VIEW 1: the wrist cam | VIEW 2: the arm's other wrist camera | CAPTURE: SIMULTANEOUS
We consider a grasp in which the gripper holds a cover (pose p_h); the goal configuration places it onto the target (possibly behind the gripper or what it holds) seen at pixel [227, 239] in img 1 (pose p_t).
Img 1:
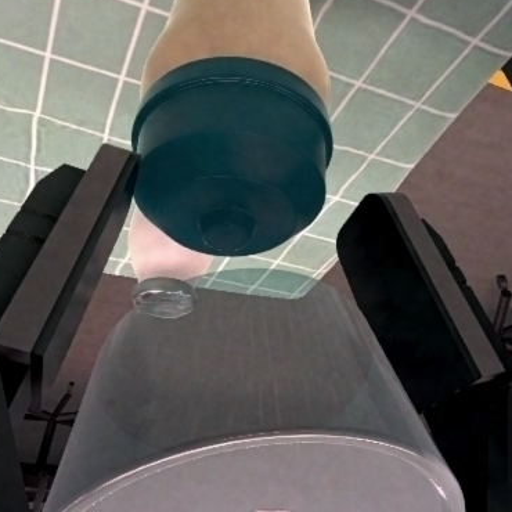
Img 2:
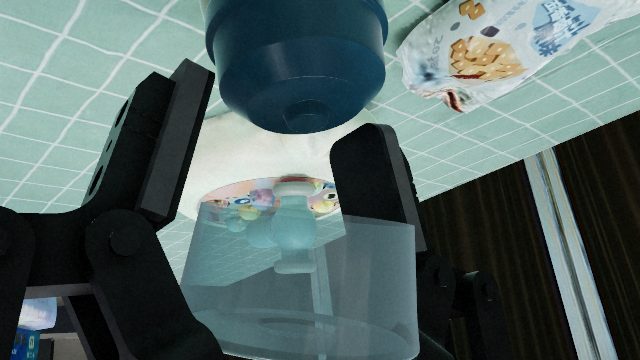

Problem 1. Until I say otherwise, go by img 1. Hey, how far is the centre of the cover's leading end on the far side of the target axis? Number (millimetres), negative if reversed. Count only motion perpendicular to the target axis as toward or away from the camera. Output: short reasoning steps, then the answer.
Img 1: leading end at [239, 373], target at [227, 239]
Img 2: leading end at [308, 214], target at [307, 123]
Let g be the gap along the axis, d the offset away from img 1's camera, and s the offset to the right in img 1
s ≈ 3.4 mm
In img 1 it looks 22.3 mm out along the axis: 0.85 g + 0.52 d - 0.01 s = 22.3
In img 2 it looks 20.4 mm out along the axis: 0.89 g - 0.42 d - 0.19 s = 20.4
Solving: g = 24.8 mm, d = 2.4 mm
Answer: 2.4
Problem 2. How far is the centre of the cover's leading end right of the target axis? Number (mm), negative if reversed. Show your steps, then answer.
Leading end at [239, 373], target at [227, 239]
Gap along the axis ≈ 24.7 mm
Pushed straight on, it lands at [243, 245]
Its miss has a component of 16.5 px right
Scale that way ≈ 4.82 px/mm
Offset = 16.5 / 4.82 = 3.4 mm
Answer: 3.4
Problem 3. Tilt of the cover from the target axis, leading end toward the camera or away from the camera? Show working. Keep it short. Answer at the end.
If it were straight, the cover would be seen about 72° from end-on
It's seen about 54° from end-on
Its rear end leans 72 - 54 = 18° toward the camera, so its leading end points away from the camera
Answer: away
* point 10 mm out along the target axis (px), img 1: [224, 285]
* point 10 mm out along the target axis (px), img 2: [311, 160]
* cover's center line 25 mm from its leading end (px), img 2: [295, 327]
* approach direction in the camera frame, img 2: [-0.11, -0.93, 0.36]
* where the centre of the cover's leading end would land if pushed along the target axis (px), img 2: [297, 118]
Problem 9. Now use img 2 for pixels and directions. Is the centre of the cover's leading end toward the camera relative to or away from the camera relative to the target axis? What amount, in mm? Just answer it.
toward, 3.5 mm
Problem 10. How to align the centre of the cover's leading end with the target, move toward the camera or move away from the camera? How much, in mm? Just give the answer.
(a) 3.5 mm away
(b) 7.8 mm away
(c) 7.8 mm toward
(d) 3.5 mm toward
a
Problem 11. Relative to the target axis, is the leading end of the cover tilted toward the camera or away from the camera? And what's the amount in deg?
toward, 15°
